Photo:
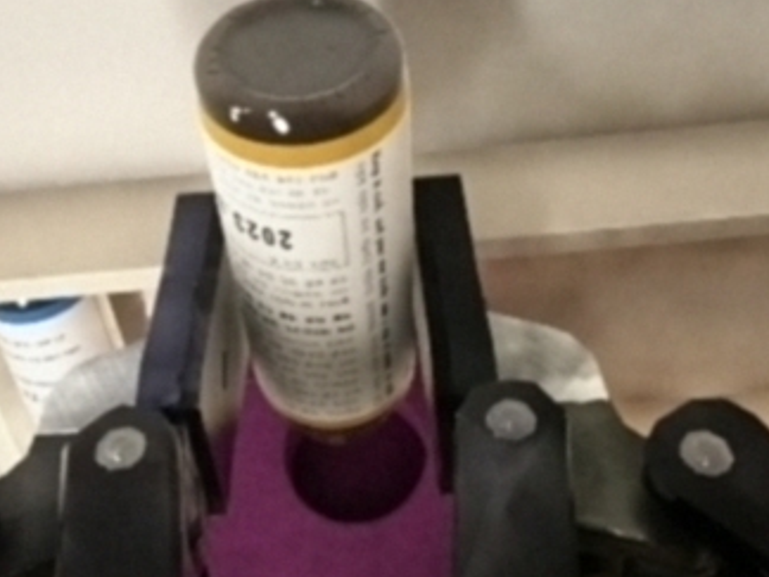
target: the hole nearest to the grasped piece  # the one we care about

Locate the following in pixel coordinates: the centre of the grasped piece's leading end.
(340, 397)
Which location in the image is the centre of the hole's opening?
(354, 449)
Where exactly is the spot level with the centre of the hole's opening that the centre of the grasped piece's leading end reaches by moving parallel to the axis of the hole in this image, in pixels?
(354, 450)
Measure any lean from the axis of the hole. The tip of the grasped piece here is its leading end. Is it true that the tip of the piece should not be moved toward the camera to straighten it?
Yes
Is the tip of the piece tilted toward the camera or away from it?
toward
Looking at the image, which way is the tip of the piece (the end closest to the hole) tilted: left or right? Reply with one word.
left
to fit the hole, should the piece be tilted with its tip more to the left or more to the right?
right
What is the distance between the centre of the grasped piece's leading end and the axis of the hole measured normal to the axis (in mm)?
0 mm
